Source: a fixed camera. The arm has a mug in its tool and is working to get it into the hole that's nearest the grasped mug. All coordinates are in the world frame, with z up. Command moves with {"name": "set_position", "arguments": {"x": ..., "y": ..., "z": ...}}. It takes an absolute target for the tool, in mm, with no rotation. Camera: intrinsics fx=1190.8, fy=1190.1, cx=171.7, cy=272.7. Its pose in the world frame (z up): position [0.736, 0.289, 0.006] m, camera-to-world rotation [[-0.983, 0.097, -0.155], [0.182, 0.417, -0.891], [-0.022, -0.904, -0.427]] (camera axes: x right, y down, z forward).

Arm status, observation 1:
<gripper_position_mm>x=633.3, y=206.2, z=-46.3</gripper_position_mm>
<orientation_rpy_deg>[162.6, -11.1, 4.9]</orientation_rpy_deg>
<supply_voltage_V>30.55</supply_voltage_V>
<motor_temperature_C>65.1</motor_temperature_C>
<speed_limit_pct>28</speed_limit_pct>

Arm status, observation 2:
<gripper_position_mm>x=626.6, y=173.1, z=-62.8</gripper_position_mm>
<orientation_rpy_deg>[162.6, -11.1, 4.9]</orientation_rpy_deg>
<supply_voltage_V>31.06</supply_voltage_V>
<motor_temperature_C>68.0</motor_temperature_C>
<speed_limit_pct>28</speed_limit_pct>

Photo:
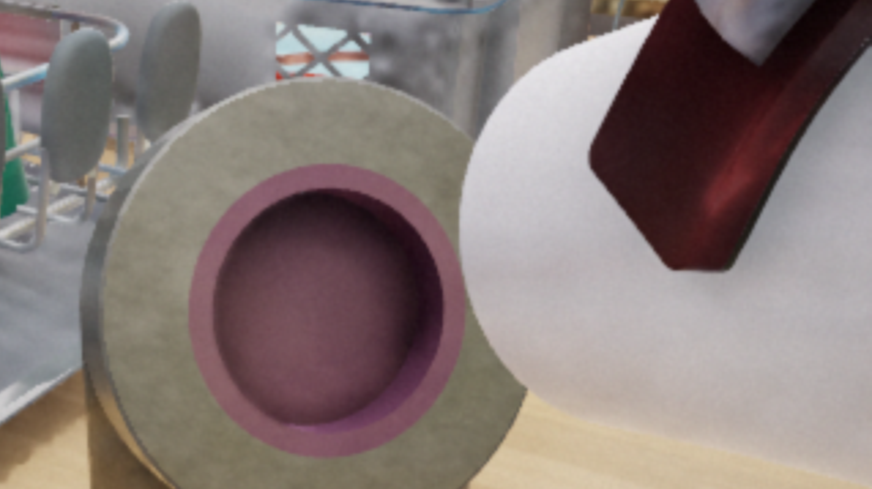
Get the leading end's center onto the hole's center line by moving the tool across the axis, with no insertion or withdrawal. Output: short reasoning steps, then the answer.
Now at x=626.6, y=173.1, z=-62.8
Move by x=4.7, y=7.2, z=-15.3
x: 626.6 + 4.7 = 631.3
y: 173.1 + 7.2 = 180.3
z: -62.8 - 15.3 = -78.1
So: {"name": "set_position", "arguments": {"x": 631.3, "y": 180.3, "z": -78.1}}

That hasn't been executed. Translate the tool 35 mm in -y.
{"name": "set_position", "arguments": {"x": 626.6, "y": 138.1, "z": -62.8}}

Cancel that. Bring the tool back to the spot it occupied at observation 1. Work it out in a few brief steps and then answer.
Now at x=626.6, y=173.1, z=-62.8
Move by x=6.7, y=33.1, z=16.5
x: 626.6 + 6.7 = 633.3
y: 173.1 + 33.1 = 206.2
z: -62.8 + 16.5 = -46.3
So: {"name": "set_position", "arguments": {"x": 633.3, "y": 206.2, "z": -46.3}}
